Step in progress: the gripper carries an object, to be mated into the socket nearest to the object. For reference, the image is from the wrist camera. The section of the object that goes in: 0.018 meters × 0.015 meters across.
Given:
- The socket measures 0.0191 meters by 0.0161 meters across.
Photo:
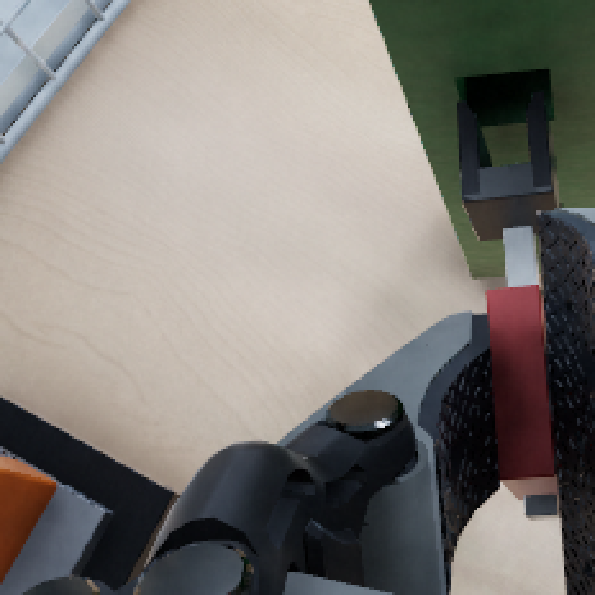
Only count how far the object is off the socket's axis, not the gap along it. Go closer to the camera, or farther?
Closer.
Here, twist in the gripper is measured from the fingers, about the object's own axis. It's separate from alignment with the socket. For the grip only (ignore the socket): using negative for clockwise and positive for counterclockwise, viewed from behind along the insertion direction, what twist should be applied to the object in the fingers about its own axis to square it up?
-5°
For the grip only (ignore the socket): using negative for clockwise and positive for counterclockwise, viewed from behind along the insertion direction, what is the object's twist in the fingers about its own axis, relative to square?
5°
